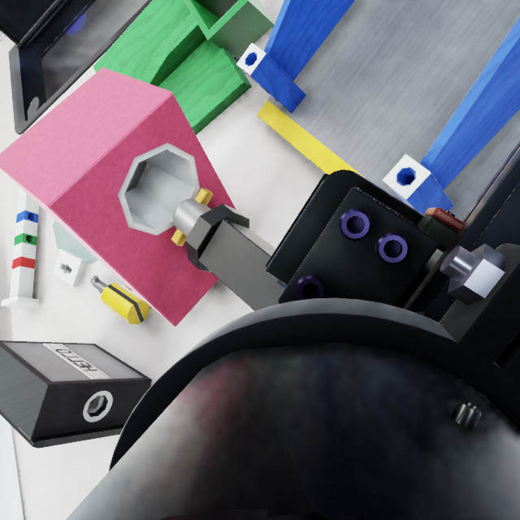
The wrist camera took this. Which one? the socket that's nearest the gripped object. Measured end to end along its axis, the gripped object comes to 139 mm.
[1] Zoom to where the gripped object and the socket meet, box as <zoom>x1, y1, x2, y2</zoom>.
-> <zoom>60, 70, 330, 340</zoom>
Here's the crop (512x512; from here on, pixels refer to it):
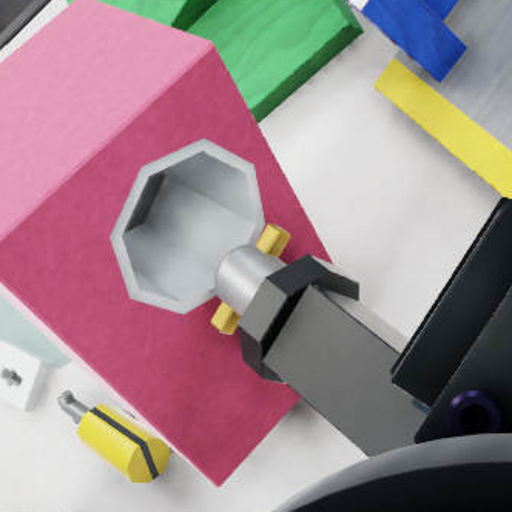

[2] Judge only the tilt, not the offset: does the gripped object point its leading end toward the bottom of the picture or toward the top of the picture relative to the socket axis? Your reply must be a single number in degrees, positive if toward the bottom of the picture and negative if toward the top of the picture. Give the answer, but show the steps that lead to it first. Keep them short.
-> Leading end at [238, 270]
50 mm back along its center line: [382, 388]
If it were straight, that would be at [389, 359]
The difference has a component of 28.5 px toward the bottom of the picture
At about 4.86 px/mm, that's 28.5 / 4.86 = 5.9 mm
Its back end leans asin(5.9 / 50) = 7° that way, so its leading end points toward the top of the picture
So: -7

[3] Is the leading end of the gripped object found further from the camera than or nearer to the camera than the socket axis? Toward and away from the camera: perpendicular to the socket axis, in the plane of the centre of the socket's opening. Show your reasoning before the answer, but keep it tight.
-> Leading end at [238, 270], socket at [193, 230]
Gap along the axis ≈ 1.8 mm
Pushed straight in, it lands at [234, 267]
Its miss has a component of 53.9 px further from the camera
Scale that way ≈ 3.3 px/mm
Offset = 53.9 / 3.3 = 16.3 mm
So: further

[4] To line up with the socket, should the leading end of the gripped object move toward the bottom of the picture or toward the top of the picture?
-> up

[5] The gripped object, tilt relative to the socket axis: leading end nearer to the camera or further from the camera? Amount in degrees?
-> nearer, 5°

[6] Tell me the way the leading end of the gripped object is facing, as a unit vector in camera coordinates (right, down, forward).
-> [-0.68, -0.54, 0.49]

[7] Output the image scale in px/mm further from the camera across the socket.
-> 3.5

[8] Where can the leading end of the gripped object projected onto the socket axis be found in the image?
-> [198, 232]
